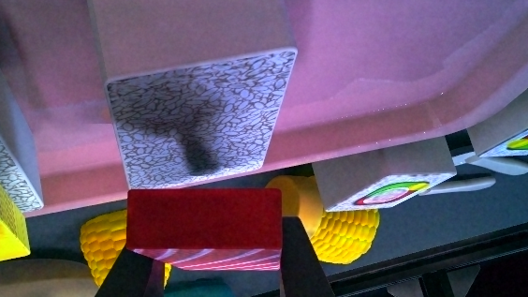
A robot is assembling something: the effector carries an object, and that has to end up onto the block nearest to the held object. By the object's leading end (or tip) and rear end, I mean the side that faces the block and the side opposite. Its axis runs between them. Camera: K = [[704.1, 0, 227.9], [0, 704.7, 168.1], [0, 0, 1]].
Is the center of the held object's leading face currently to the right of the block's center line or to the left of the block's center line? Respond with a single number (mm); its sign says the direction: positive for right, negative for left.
0
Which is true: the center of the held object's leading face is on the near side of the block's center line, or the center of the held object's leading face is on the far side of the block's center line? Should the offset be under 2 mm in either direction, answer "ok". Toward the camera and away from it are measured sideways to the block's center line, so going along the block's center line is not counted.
near side
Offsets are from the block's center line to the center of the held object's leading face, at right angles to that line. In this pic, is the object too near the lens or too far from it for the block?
Too near
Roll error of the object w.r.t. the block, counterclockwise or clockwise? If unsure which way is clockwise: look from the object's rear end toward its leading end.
counterclockwise
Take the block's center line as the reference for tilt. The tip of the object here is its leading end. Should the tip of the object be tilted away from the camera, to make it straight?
Yes
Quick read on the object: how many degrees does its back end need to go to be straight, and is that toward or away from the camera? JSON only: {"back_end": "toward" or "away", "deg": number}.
{"back_end": "toward", "deg": 7}
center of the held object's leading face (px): (220, 216)
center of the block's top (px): (199, 135)
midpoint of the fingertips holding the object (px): (213, 229)
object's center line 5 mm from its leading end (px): (220, 239)
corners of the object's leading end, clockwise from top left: (123, 188), (281, 187), (279, 233), (184, 233)
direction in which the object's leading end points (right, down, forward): [0.01, -0.98, 0.18]
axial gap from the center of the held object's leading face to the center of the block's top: 21 mm
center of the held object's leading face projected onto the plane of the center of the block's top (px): (199, 127)
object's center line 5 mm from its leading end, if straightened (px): (225, 238)
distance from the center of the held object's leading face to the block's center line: 5 mm
